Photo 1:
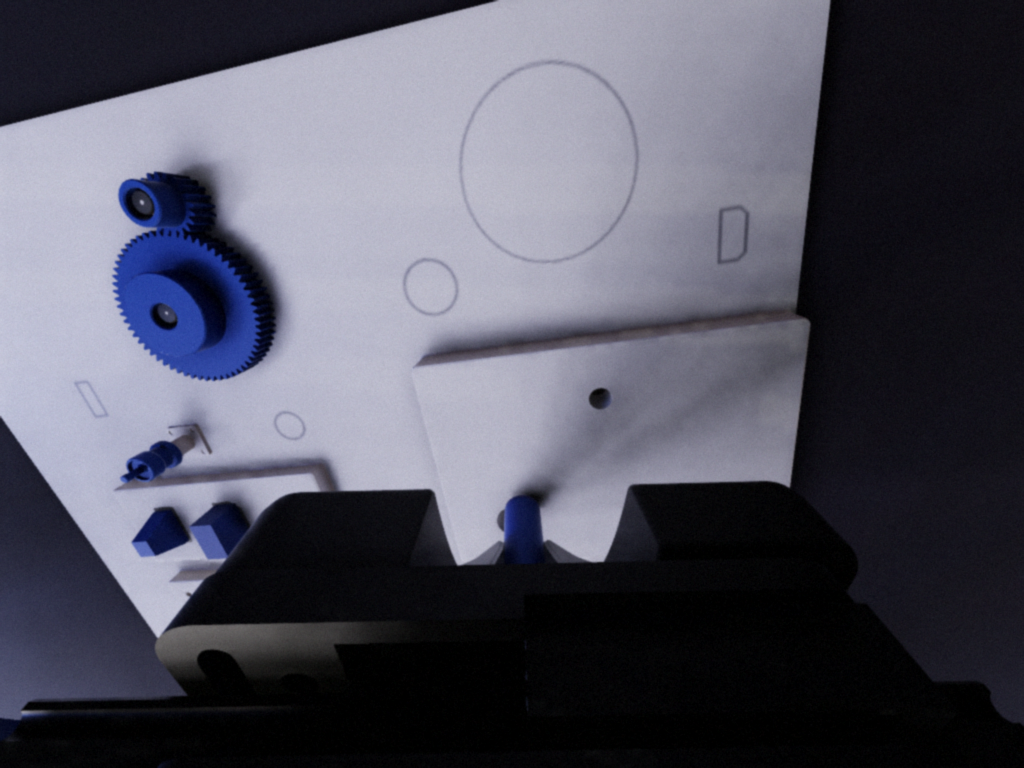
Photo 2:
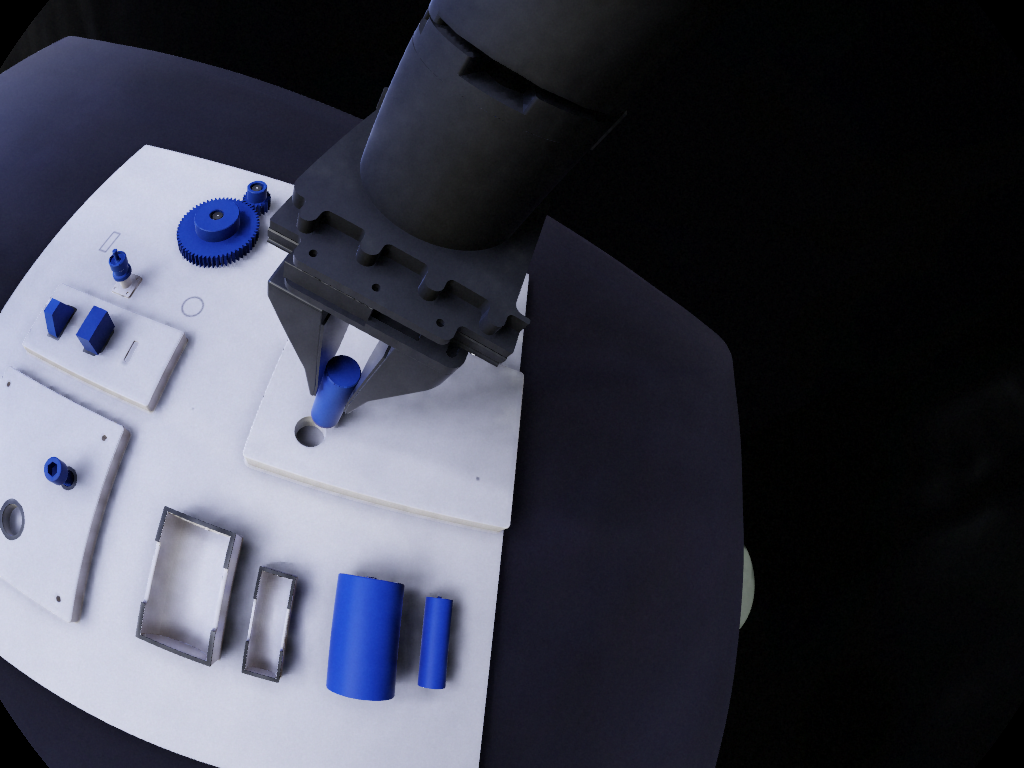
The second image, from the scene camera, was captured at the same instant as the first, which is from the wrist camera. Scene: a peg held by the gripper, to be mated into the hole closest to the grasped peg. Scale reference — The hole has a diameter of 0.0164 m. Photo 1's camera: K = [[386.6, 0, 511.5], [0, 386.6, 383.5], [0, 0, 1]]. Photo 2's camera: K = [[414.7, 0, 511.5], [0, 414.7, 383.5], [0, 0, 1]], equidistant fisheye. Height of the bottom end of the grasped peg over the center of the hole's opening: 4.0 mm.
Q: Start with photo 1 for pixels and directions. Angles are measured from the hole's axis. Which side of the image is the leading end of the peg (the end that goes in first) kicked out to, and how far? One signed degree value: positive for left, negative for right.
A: 5°
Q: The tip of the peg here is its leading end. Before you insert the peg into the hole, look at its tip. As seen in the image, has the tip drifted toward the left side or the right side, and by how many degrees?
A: The left side, 5 degrees
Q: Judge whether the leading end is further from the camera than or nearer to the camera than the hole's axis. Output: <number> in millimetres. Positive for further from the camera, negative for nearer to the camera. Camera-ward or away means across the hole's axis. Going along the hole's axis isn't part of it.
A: -11.1
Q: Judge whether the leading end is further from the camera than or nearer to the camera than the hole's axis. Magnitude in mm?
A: nearer, 11.1 mm
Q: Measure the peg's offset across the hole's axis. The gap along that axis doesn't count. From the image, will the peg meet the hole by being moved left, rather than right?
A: Yes
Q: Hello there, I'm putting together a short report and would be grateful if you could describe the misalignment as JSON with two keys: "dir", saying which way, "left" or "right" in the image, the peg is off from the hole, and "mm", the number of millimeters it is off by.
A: {"dir": "right", "mm": 2.8}
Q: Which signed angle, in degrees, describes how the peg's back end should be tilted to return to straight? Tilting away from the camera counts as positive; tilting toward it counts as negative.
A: +3°
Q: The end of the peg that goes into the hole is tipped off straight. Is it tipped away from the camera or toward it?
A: away
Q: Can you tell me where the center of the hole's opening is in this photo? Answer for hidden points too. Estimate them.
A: x=514, y=521
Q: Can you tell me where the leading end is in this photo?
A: x=522, y=509
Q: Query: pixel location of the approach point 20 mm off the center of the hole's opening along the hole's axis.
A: x=511, y=555
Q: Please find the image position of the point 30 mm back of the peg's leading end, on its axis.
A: x=524, y=560
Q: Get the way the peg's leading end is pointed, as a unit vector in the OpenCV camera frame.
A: [0.00, -0.33, 0.94]
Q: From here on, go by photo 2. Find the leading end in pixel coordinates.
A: x=325, y=414
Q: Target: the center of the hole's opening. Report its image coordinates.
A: x=310, y=431
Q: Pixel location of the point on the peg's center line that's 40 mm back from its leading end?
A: x=339, y=380
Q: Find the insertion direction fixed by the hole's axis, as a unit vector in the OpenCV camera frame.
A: [-0.45, 0.44, 0.78]
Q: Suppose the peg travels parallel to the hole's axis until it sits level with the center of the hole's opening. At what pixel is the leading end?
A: x=324, y=417
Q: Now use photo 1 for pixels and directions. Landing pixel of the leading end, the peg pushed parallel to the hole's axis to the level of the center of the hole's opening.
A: x=522, y=503
